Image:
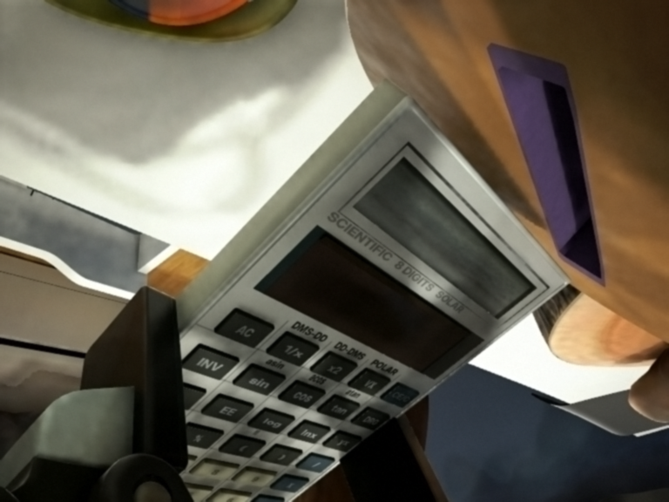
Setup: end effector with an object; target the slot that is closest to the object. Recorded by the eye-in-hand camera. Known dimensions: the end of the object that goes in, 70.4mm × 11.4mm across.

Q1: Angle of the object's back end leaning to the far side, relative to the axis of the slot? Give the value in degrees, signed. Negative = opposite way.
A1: 13

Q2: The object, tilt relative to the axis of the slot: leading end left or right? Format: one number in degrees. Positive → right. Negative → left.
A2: 7

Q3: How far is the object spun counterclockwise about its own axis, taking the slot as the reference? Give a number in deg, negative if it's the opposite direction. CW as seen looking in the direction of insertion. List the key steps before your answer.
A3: Across its leading end, its midline runs from (482, 182) to (511, 210)
Matched to the slot, that would run from (480, 180) to (513, 212)
So it's rolled about 10° counterclockwise
Answer: 10

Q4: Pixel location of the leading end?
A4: (496, 195)

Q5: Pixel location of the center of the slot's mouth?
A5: (562, 197)

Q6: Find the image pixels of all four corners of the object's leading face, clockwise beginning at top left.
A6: (384, 71), (412, 96), (573, 281), (545, 253)

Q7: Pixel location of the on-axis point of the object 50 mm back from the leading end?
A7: (325, 347)

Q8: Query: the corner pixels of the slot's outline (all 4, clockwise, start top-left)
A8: (495, 62), (567, 88), (603, 280), (559, 253)

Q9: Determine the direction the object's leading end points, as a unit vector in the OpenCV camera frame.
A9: [0.70, -0.67, -0.27]

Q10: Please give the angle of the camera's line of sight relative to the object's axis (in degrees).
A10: 88 deg

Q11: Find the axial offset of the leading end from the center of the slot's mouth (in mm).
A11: 8.7 mm

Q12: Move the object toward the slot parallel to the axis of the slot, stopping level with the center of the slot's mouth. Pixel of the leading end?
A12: (525, 163)

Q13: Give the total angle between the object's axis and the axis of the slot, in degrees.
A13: 14 deg
